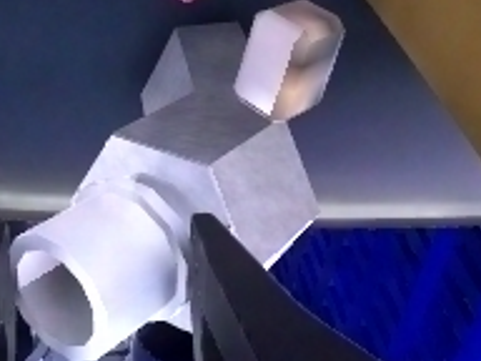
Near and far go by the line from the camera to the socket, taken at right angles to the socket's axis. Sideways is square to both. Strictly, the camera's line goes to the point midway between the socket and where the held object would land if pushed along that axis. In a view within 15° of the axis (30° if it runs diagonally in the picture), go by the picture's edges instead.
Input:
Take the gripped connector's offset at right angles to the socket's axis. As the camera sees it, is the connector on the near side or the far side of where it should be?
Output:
the near side
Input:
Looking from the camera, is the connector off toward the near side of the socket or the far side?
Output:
Near side
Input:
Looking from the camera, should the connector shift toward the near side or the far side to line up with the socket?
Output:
Far side
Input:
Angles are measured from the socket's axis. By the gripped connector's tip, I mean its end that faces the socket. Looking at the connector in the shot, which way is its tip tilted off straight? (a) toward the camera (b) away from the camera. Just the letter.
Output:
a
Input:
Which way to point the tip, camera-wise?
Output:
Away from the camera.
